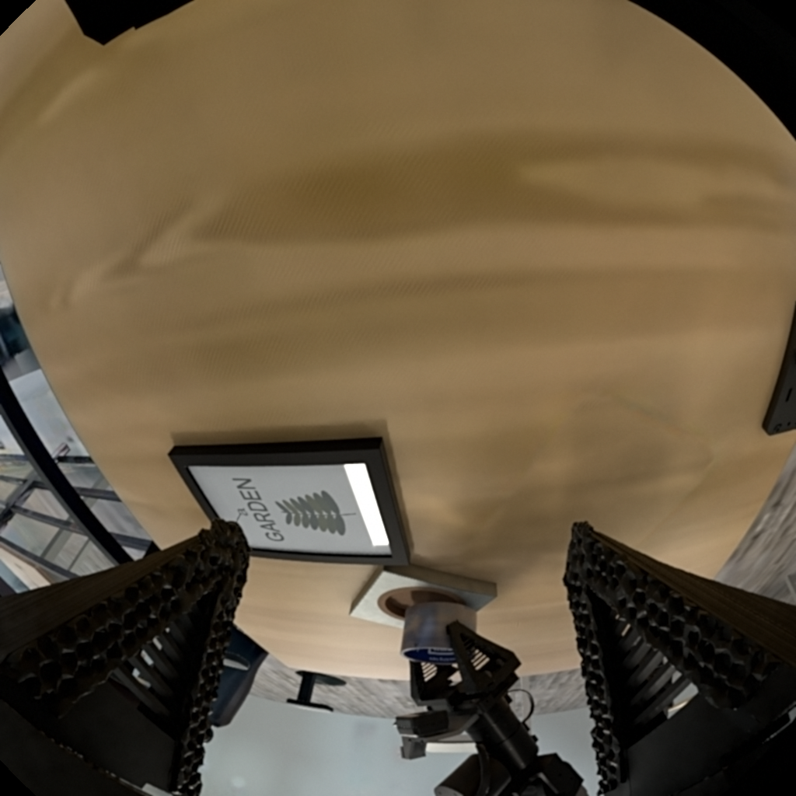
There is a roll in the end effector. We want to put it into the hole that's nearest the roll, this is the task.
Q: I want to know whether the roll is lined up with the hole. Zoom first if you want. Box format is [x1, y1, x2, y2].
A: [360, 490, 580, 710]
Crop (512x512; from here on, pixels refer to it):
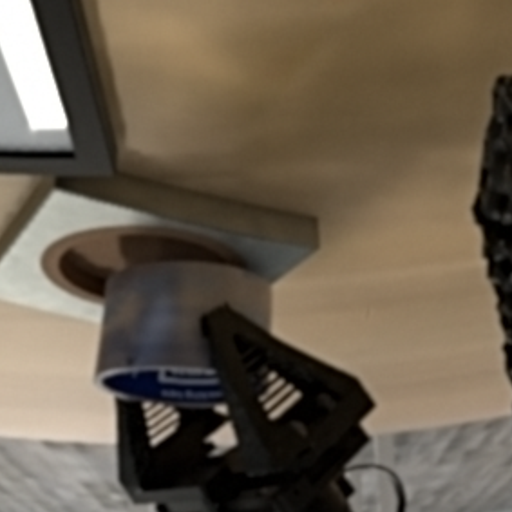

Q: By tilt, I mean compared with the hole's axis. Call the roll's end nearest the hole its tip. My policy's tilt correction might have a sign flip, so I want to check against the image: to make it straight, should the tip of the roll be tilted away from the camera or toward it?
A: The tip should be tilted away from the camera.

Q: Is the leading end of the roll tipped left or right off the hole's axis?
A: right

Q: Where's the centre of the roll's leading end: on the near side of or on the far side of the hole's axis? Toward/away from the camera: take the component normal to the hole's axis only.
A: far side

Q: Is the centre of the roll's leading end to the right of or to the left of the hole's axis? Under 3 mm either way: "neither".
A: right

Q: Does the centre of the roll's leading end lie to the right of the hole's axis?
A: yes

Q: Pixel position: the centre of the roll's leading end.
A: [189, 291]

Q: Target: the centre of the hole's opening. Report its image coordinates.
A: [143, 272]

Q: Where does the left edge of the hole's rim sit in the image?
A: [57, 267]

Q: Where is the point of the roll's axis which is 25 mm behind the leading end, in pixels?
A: [185, 336]

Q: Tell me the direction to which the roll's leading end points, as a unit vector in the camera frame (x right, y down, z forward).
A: [0.13, -0.59, 0.79]

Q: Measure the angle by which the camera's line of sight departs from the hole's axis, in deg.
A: 65°

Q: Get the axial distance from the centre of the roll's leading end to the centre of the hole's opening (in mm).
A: 4 mm

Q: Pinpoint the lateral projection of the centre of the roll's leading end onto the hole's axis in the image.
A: [143, 280]

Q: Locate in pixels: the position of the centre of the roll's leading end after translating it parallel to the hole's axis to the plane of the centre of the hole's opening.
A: [189, 283]
